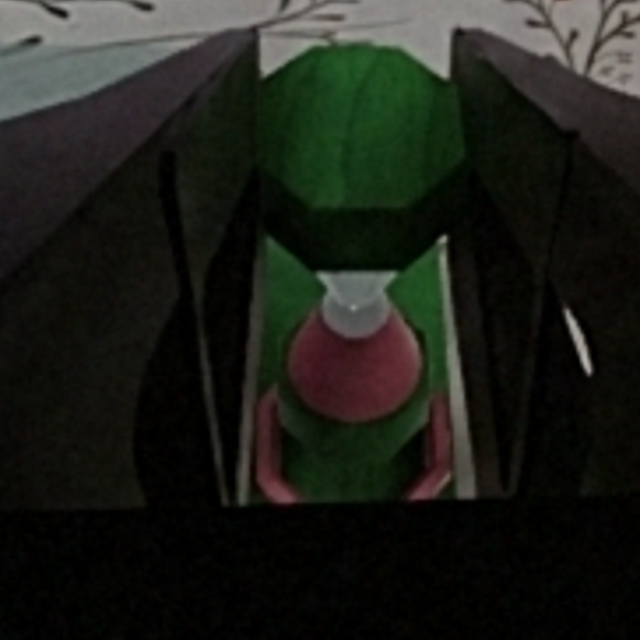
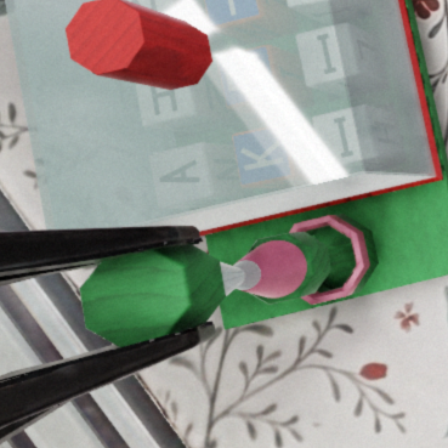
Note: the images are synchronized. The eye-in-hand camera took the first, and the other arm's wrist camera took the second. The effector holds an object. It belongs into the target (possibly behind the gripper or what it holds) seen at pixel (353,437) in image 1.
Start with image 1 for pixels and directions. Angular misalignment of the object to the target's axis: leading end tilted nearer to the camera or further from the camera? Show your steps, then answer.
Leading end at (354, 397)
50 mm back along its center line: (357, 203)
If it were straight, that would be at (362, 260)
The difference has a component of 58.7 px further from the camera
At about 8.22 px/mm, that's 58.7 / 8.22 = 7.1 mm
Its rear end leans asin(7.1 / 50) = 8° that way, so its leading end points nearer to the camera
So: Nearer
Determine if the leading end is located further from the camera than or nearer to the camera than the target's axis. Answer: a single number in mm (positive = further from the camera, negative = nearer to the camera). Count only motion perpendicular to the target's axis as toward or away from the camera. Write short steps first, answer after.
Image 1: leading end at (354, 397), target at (353, 437)
Image 2: leading end at (297, 264), target at (319, 259)
Let g be the gap along the axis, d the offset away from image 1's camera, and s the offset to the right in image 1
s ≈ -0.1 mm
In image 1 it looks 6.0 mm out along the axis: 0.25 g + 0.97 d = 6.0
In image 2 it looks 6.6 mm out along the axis: 0.57 g - 0.82 d + 0.05 s = 6.6
Solving: g = 14.9 mm, d = 2.3 mm
So: +2.3
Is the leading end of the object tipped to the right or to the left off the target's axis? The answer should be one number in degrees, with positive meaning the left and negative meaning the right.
-1
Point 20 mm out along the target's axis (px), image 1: (355, 402)
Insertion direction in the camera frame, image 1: [-0.12, 0.42, 0.90]
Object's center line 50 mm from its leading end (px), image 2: (183, 287)
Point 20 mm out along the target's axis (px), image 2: (280, 268)
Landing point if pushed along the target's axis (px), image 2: (325, 258)
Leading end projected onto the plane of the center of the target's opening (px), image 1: (353, 423)
